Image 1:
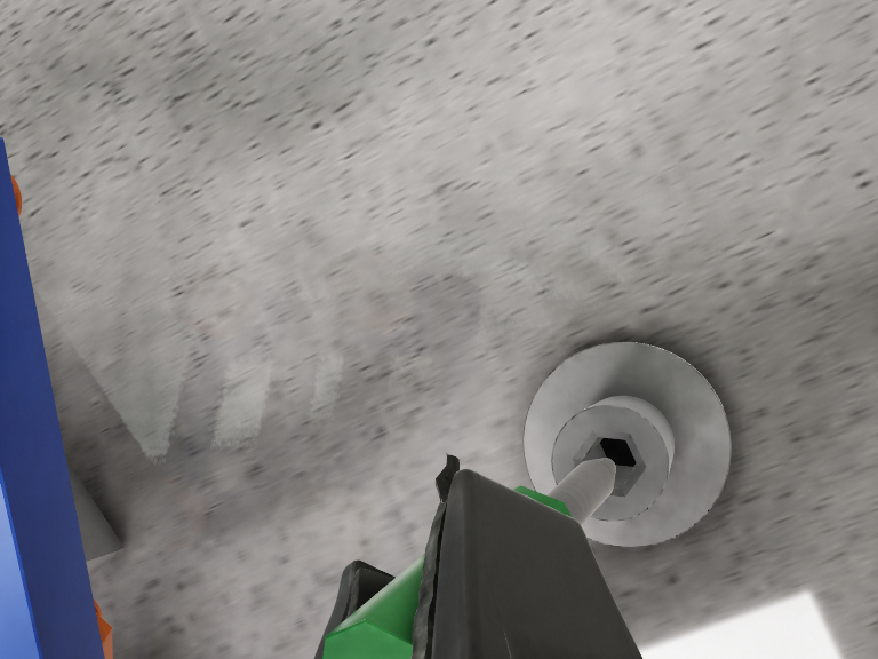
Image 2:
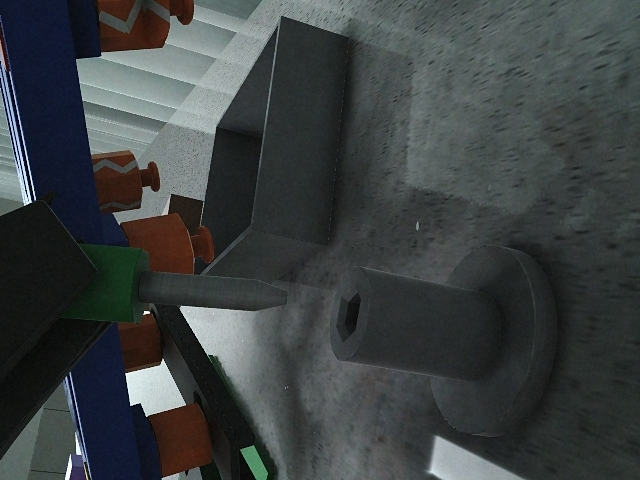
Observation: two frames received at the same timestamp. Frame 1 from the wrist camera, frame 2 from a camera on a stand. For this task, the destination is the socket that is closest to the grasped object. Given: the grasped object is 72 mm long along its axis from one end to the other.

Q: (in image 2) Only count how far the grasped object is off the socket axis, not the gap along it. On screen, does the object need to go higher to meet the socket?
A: No
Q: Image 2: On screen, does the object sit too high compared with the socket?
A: Yes
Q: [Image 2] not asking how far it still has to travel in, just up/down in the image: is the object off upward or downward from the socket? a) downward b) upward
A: b
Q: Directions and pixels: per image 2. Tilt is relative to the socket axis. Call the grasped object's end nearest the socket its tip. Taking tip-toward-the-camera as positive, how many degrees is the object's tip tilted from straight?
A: 19 degrees
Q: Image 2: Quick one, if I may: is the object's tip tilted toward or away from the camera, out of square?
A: Toward
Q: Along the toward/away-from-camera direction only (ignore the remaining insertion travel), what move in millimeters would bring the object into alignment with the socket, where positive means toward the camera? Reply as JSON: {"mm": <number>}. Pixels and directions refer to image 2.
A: {"mm": -1.8}
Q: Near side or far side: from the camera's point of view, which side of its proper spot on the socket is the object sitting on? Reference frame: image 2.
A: Near side
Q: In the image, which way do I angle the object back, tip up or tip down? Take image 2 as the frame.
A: Tip down
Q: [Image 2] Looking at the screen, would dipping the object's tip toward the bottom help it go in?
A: Yes
